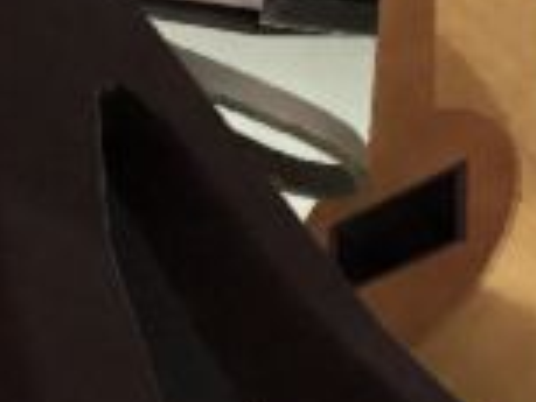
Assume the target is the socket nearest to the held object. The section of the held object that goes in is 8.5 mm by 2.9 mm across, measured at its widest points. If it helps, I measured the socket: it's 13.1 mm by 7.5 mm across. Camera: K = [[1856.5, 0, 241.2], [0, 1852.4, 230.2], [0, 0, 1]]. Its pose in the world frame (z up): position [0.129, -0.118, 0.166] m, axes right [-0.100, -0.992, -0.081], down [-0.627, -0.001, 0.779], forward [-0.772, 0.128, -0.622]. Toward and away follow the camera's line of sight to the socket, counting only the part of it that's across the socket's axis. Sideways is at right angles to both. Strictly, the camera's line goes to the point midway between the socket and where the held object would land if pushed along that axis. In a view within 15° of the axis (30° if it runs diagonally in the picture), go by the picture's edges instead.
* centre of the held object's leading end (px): [355, 179]
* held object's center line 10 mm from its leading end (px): [276, 139]
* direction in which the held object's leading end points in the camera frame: [0.69, 0.31, 0.66]
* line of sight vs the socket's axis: 54°
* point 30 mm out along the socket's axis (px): [147, 35]
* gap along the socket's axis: 5 mm
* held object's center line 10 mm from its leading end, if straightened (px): [277, 116]
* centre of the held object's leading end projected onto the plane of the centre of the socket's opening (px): [389, 206]
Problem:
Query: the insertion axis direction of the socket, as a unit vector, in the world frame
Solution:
[-0.80, -0.60, 0.00]
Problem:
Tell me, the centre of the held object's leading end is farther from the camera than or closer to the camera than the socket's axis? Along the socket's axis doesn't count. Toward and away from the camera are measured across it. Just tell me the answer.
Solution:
farther
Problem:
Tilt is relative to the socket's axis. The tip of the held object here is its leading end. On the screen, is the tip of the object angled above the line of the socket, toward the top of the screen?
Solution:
Yes
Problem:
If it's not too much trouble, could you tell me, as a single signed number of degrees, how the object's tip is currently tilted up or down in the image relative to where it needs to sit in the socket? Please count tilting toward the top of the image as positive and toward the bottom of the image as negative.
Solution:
+9°
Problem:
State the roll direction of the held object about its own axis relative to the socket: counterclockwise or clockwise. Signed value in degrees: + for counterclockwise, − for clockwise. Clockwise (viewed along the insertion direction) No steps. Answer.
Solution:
-2
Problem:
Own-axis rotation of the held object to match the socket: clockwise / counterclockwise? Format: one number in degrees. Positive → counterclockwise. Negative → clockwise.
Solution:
2
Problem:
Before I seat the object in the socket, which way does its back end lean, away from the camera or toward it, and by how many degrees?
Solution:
Toward the camera, by 10 degrees.
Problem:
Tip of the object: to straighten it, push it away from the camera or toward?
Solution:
Toward
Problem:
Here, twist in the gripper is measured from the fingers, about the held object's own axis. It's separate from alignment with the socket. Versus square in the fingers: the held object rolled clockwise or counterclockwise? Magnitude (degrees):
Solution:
10° clockwise
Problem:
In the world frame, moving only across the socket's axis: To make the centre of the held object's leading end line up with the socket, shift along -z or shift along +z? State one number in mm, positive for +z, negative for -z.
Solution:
3
